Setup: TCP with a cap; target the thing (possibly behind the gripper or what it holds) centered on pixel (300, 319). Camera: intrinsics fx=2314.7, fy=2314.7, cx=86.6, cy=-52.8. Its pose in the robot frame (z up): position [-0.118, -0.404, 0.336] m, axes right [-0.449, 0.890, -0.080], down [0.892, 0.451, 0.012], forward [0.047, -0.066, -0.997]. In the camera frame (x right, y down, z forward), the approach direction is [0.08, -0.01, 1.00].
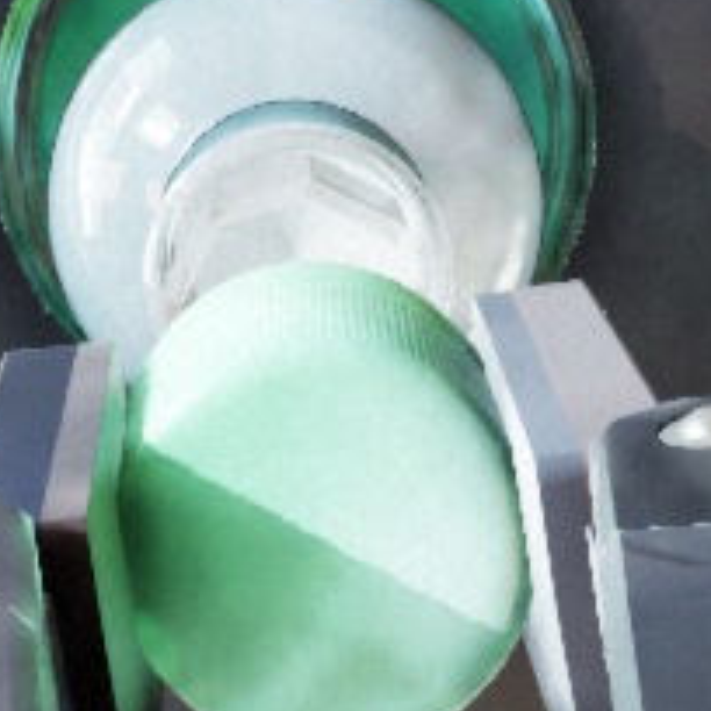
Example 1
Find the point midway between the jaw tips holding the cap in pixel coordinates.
(314, 462)
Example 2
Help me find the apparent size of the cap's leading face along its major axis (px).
370 px
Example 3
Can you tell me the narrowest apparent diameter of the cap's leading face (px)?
358 px
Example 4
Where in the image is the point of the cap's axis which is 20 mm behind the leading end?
(322, 539)
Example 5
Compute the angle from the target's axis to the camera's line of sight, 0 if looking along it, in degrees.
10°
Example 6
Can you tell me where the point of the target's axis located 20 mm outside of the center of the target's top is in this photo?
(304, 373)
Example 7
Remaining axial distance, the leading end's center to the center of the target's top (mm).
Hard to tell from nearly end-on: probably 9 to 27 mm. A look from the side would settle it.
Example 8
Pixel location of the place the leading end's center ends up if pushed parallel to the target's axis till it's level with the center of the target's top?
(310, 402)
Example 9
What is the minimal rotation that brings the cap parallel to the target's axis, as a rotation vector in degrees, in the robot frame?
[2, -3, 0]
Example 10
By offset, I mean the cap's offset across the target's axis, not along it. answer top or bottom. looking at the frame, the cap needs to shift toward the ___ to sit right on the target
top
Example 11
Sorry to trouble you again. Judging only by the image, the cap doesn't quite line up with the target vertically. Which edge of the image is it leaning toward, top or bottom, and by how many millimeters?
Bottom, 6.0 mm
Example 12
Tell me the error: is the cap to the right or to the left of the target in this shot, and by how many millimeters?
To the right, 0.7 millimeters
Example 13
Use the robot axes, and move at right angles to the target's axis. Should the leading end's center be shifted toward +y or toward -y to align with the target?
-y
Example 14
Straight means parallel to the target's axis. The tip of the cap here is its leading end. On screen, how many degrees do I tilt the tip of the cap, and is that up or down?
4°, down
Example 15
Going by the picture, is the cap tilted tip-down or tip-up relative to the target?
tip-up
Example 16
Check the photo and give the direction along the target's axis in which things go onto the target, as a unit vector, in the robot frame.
[0.00, 0.00, -1.00]
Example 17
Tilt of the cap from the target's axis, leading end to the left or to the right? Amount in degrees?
Left, 1°
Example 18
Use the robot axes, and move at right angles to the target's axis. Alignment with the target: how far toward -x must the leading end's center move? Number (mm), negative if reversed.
+5.1
